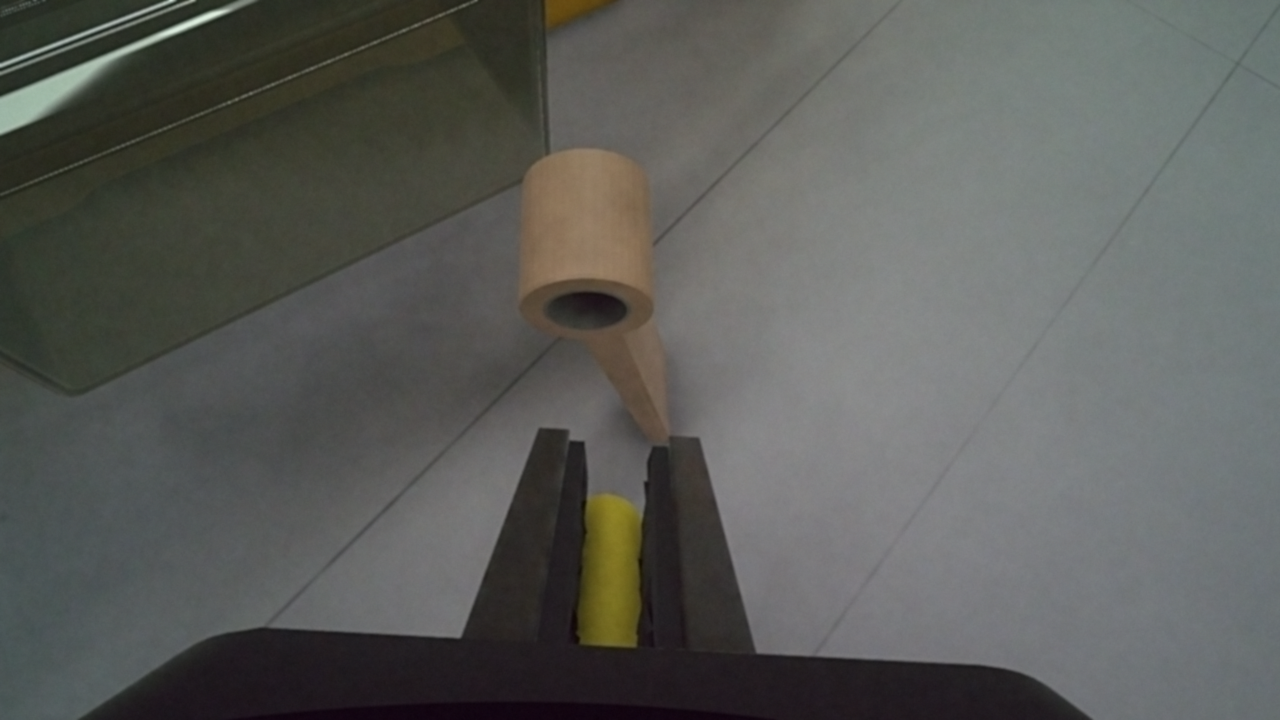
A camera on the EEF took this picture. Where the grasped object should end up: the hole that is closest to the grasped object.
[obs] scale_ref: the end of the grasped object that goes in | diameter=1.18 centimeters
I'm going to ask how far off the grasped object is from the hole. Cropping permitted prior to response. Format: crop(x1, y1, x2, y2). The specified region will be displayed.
crop(380, 130, 970, 720)
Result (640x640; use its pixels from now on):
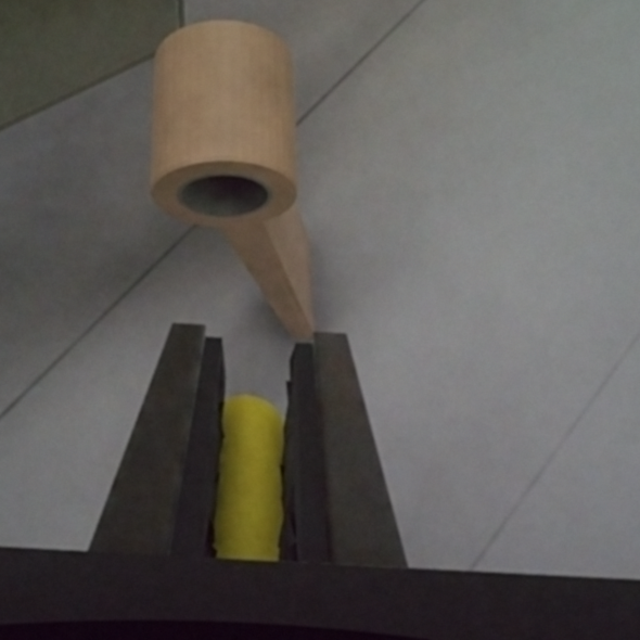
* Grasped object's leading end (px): (244,398)
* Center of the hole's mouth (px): (224,196)
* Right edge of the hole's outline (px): (268,196)
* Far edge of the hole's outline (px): (225,215)
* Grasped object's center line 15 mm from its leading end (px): (246,515)
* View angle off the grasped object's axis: 68°
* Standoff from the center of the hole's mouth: 30 mm
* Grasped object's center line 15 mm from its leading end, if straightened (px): (245,519)
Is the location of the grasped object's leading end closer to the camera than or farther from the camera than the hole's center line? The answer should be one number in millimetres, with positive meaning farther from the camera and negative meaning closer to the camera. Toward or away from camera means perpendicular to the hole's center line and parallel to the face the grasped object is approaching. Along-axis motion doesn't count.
-2
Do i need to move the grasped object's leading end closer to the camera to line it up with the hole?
No
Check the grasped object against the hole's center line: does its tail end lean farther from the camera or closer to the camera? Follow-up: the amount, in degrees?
Closer, 8°
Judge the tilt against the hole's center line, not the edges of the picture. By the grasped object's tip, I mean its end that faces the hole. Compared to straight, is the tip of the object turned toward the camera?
No
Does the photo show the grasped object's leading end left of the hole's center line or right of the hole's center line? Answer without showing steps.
Right
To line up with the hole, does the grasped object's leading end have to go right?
No
